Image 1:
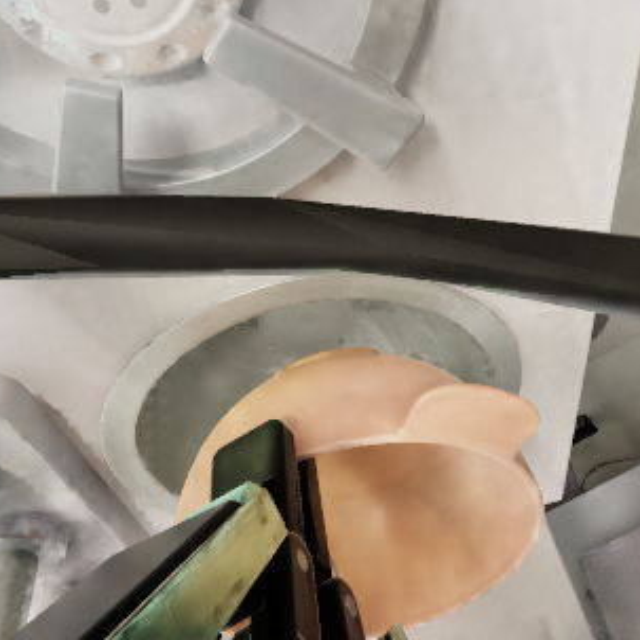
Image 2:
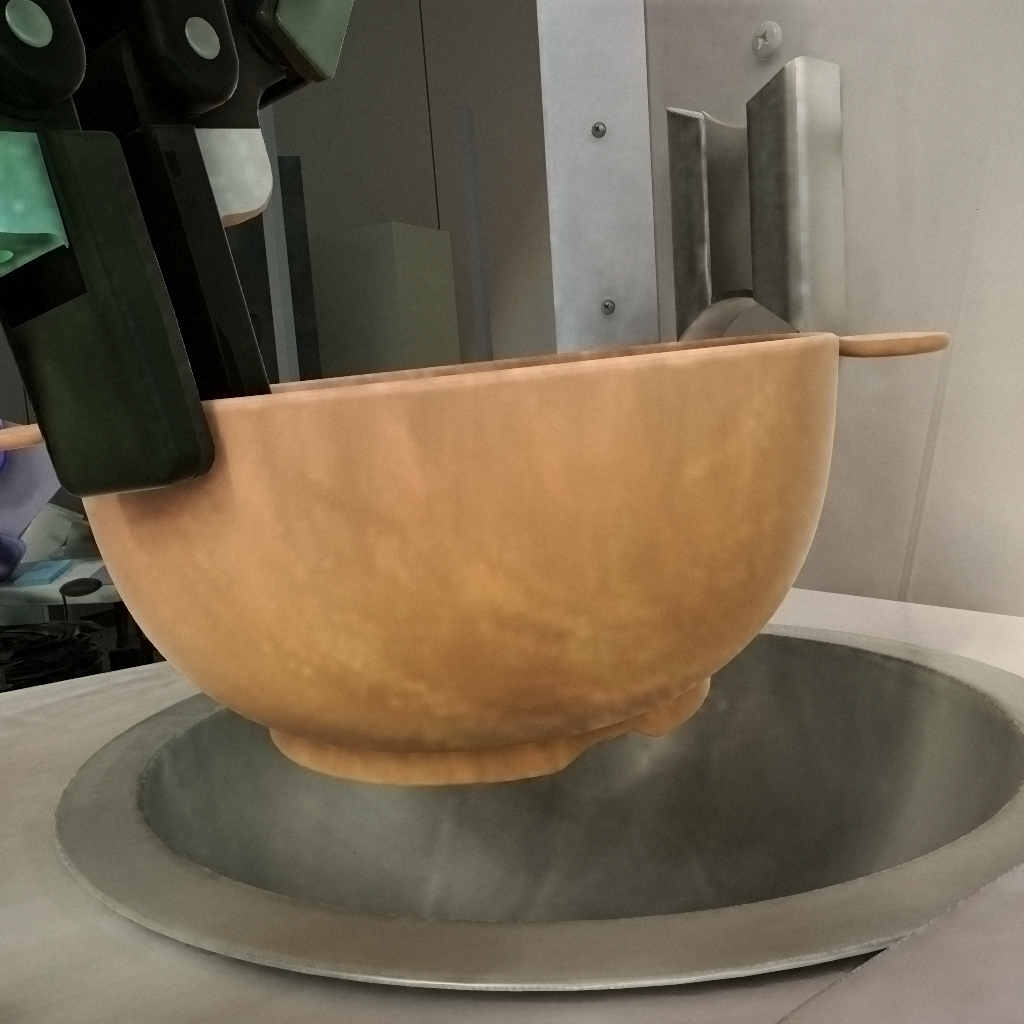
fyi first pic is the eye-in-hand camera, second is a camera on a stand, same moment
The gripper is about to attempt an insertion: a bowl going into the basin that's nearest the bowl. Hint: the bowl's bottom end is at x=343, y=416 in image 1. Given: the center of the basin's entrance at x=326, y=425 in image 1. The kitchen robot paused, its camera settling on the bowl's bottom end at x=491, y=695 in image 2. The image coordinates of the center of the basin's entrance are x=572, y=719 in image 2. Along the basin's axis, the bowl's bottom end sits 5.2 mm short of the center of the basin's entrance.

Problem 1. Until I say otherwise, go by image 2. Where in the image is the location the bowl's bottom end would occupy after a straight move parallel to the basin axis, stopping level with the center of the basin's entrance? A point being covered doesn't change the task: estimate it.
x=493, y=724

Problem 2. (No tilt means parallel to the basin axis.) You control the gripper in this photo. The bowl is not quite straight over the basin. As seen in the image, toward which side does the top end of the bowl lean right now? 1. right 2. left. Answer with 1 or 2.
2

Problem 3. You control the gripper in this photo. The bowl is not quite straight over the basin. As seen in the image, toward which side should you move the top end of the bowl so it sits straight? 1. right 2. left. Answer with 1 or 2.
1

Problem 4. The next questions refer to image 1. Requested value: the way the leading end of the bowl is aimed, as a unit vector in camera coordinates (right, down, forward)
[-0.18, -0.60, 0.78]

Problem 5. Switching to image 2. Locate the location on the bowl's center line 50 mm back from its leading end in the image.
x=458, y=408

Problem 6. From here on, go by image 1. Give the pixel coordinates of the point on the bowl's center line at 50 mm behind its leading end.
x=363, y=539

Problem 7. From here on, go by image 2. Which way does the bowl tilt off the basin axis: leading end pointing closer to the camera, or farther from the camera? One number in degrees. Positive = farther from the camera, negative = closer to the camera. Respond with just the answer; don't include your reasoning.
3

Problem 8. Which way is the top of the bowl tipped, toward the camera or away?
toward

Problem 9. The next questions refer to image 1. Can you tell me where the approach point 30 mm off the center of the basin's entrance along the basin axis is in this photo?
x=337, y=495

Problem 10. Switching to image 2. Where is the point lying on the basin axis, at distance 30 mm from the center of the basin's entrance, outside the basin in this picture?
x=563, y=549

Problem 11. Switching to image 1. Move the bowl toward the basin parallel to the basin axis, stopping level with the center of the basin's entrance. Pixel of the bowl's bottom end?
x=341, y=405
